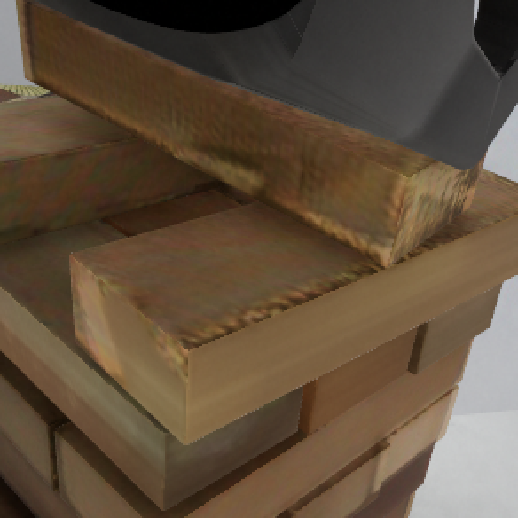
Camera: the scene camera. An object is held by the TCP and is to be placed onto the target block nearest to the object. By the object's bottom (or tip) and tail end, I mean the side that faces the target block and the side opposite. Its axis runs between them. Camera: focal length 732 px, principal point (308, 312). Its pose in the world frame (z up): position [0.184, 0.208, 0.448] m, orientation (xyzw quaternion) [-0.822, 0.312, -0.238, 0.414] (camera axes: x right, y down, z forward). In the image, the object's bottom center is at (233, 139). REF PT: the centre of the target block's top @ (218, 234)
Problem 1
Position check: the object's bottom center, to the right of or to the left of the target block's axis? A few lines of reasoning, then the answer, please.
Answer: Bottom at (233, 139), target block at (218, 234)
Gap along the axis ≈ 15.5 mm
Pushed straight on, it lands at (226, 232)
Its miss has a component of 7.6 px to the right
Scale that way ≈ 6.29 px/mm
Offset = 7.6 / 6.29 = 1.2 mm
Answer: Right
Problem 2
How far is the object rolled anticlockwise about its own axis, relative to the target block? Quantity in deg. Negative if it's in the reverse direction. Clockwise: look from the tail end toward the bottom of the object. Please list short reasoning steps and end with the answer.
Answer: Across its bottom, its midline runs from (80, 65) to (432, 236)
Matched to the target block, that would run from (103, 60) to (411, 249)
So it's rolled about 8° anticlockwise
Answer: 8
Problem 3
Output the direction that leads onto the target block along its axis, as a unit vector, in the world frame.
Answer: [0.00, 0.00, -1.00]
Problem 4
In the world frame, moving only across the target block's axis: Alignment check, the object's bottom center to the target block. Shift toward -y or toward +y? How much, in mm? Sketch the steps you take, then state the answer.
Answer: Move to the right ≈ -1.2 mm, along [0.74, -0.67, 0.00]
Move further from the camera ≈ -0.9 mm, along [0.67, 0.74, 0.00]
y: -1.2 × -0.67 + -0.9 × 0.74 = 0.1 mm
Answer: +y, 0.1 mm
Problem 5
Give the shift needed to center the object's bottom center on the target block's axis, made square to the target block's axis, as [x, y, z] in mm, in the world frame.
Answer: [-1.5, 0.1, 0.0]
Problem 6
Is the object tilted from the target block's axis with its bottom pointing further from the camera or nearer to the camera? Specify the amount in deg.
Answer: Further, 5 degrees
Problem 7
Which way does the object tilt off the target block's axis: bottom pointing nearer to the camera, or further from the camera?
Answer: Further
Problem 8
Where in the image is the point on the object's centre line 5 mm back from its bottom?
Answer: (236, 108)
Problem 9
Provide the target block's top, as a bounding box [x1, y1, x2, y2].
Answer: [108, 187, 328, 294]
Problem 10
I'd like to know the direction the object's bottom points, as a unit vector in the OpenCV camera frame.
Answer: [-0.14, 0.78, 0.61]
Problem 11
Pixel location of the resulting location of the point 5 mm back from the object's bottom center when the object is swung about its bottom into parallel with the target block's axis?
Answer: (236, 107)
